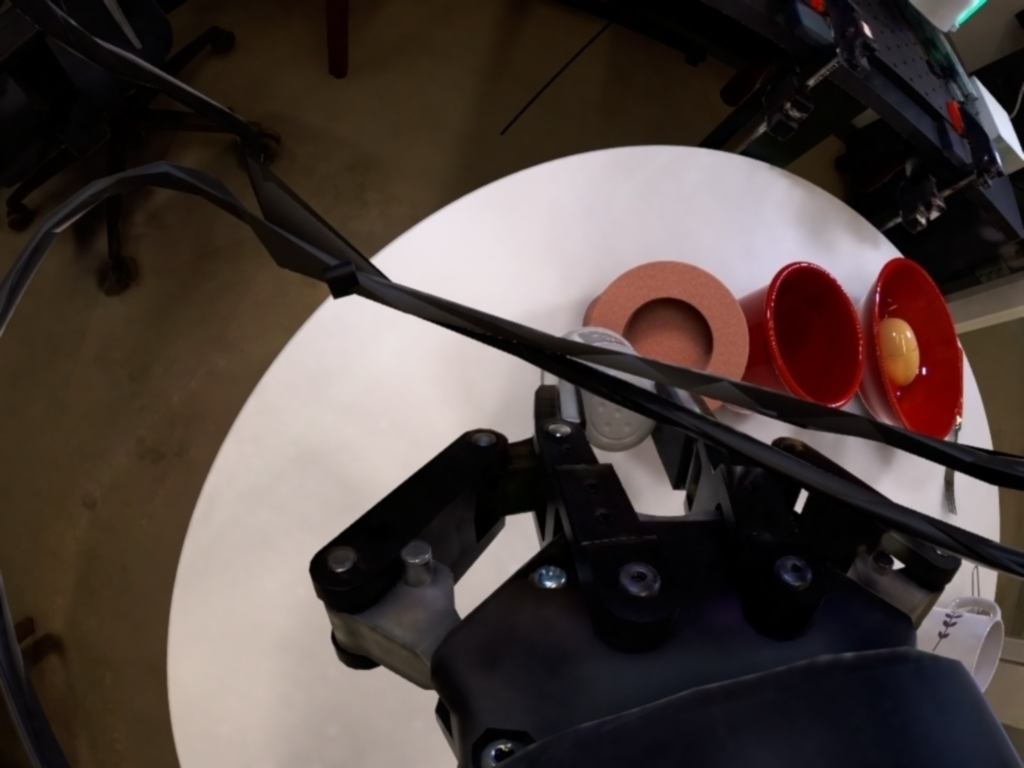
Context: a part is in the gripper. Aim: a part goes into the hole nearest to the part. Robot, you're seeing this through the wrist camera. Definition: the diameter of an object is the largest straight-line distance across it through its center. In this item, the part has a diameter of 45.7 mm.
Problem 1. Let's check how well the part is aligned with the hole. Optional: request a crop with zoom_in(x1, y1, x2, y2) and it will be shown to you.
zoom_in(390, 150, 780, 540)
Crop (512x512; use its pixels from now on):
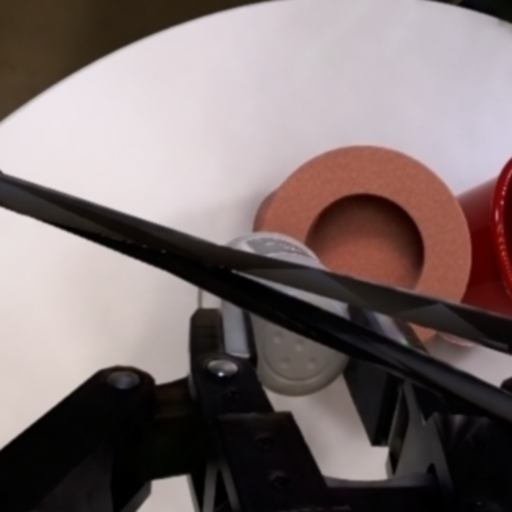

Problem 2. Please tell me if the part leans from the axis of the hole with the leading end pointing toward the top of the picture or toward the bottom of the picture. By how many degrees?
down, 4°

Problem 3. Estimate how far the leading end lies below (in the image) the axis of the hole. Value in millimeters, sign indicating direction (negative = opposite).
10.4

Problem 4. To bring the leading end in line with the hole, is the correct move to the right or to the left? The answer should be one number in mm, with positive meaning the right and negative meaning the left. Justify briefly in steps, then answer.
Leading end at (263, 297), hole at (363, 254)
Gap along the axis ≈ 46.3 mm
Pushed straight in, it lands at (288, 274)
Its miss has a component of 74.7 px to the left
Scale that way ≈ 2.43 px/mm
Offset = 74.7 / 2.43 = 30.7 mm
Final answer: 30.7

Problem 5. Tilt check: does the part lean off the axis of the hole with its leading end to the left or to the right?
left
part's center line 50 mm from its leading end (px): (285, 326)
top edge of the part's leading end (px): (264, 231)
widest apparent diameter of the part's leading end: 132 px
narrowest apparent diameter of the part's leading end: 129 px
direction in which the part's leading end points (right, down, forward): [0.03, -0.17, 0.99]
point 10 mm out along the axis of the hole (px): (361, 258)
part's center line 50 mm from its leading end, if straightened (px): (222, 335)
